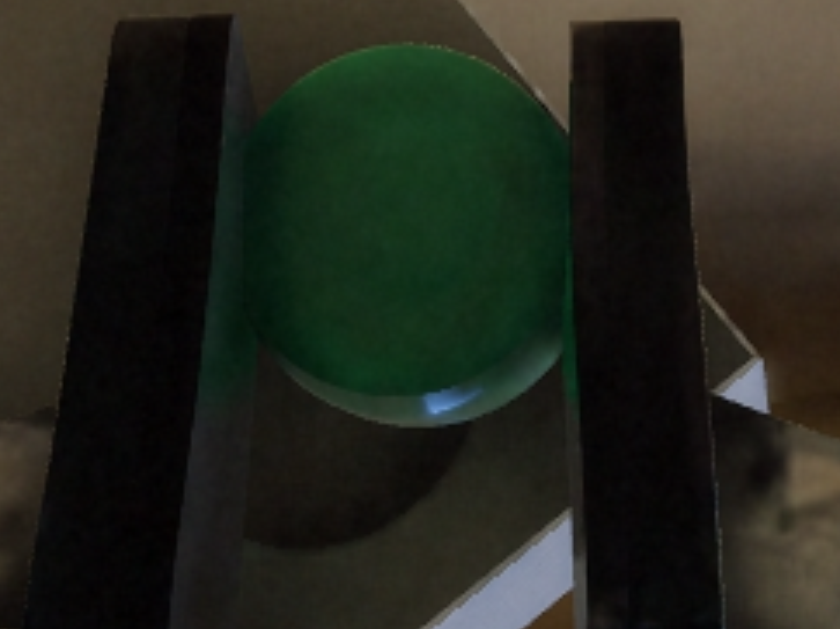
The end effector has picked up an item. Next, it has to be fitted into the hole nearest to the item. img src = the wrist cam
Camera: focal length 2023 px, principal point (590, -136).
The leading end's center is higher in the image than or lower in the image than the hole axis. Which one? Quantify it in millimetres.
higher, 5 mm

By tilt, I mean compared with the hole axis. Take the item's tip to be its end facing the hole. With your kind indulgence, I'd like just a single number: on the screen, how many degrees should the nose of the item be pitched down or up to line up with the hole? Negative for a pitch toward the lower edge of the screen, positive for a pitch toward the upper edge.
-7°

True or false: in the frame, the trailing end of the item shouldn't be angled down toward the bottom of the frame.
True

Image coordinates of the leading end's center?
(422, 252)

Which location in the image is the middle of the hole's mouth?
(315, 376)

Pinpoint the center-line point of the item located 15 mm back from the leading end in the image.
(398, 209)

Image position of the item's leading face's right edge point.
(594, 249)

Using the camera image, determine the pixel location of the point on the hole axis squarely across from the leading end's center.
(277, 333)

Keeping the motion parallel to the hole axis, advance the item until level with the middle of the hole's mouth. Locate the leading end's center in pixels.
(450, 300)

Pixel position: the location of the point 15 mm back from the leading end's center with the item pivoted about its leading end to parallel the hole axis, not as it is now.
(380, 179)
